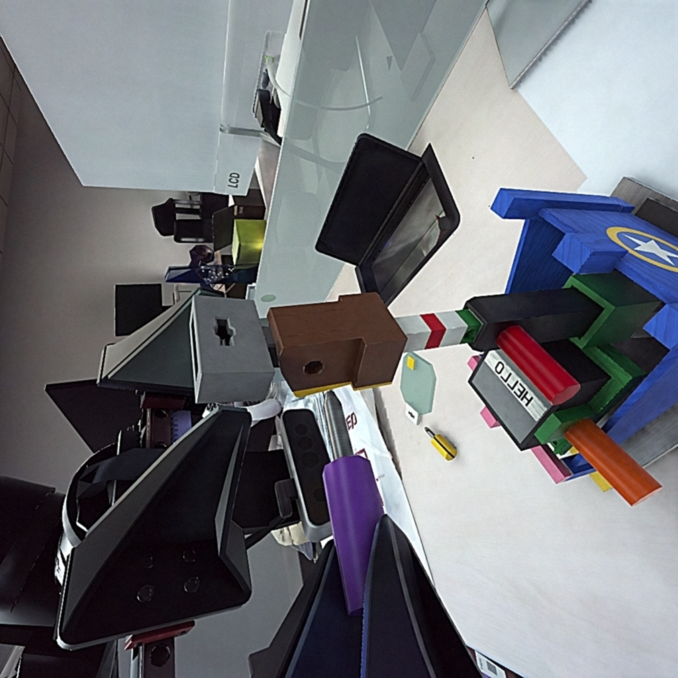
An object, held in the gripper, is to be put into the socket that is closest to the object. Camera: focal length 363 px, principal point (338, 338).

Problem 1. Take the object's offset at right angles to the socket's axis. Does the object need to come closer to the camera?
Yes.
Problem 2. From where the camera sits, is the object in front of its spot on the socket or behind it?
behind
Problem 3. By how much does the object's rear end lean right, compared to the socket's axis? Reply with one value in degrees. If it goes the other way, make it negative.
-8
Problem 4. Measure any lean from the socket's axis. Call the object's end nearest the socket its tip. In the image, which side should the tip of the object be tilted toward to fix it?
Left
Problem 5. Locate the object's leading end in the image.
(329, 393)
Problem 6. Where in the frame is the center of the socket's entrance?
(313, 368)
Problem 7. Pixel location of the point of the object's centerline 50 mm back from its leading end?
(360, 532)
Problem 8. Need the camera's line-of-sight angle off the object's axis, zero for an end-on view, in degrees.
54 degrees
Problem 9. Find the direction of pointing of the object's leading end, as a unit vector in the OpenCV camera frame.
[-0.20, -0.70, 0.69]
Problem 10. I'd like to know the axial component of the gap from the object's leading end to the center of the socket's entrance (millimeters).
11 mm
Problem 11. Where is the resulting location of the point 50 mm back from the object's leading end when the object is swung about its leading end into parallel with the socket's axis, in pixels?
(382, 525)
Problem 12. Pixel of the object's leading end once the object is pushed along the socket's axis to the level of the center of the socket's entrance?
(320, 371)
